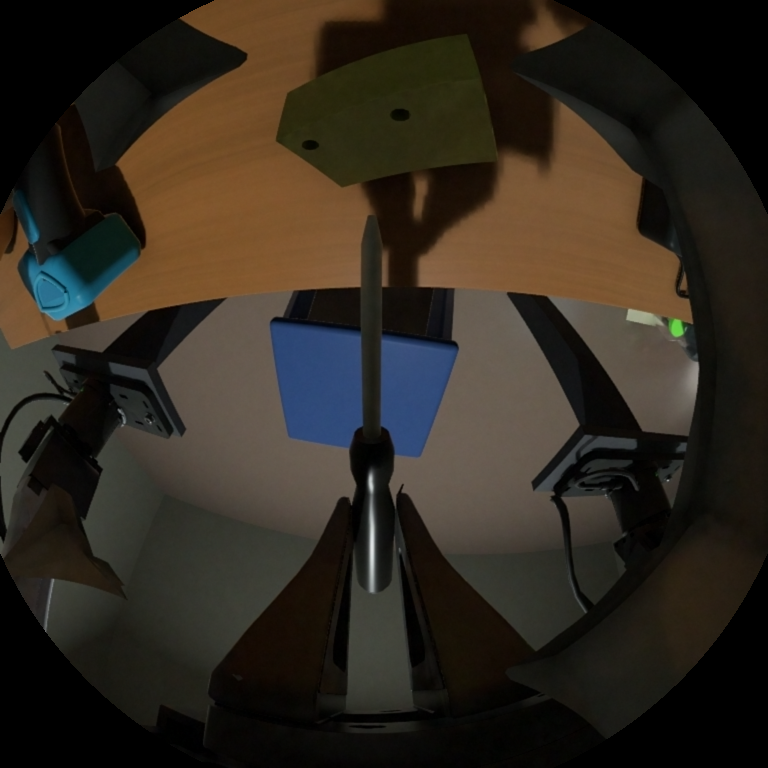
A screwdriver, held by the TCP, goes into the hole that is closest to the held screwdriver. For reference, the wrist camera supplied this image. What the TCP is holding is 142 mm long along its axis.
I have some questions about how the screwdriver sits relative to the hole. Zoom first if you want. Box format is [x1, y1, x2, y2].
[210, 60, 570, 420]
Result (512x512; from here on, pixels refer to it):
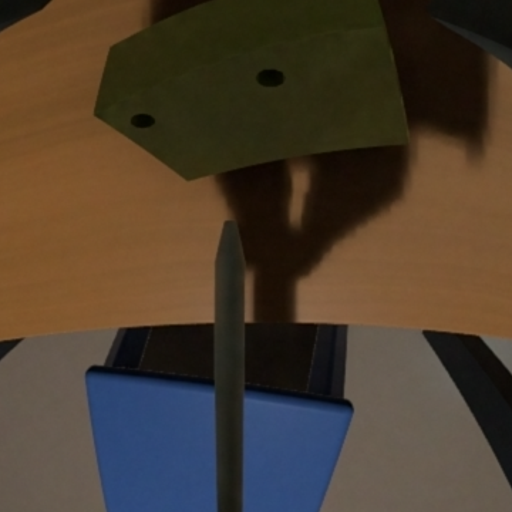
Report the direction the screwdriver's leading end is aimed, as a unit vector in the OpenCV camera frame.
[0.01, -0.92, -0.39]
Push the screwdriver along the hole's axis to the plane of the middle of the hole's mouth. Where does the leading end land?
(234, 78)
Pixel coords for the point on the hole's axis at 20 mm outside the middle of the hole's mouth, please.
(271, 154)
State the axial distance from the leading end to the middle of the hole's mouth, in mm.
33.5 mm
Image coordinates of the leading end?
(230, 221)
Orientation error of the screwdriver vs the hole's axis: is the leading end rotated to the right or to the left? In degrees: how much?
0°
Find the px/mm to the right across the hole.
5.4
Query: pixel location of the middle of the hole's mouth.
(270, 78)
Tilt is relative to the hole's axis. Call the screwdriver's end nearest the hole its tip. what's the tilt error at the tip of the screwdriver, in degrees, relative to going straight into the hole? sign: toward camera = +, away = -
+15°
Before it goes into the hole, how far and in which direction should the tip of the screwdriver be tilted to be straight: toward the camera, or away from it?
15° away from the camera
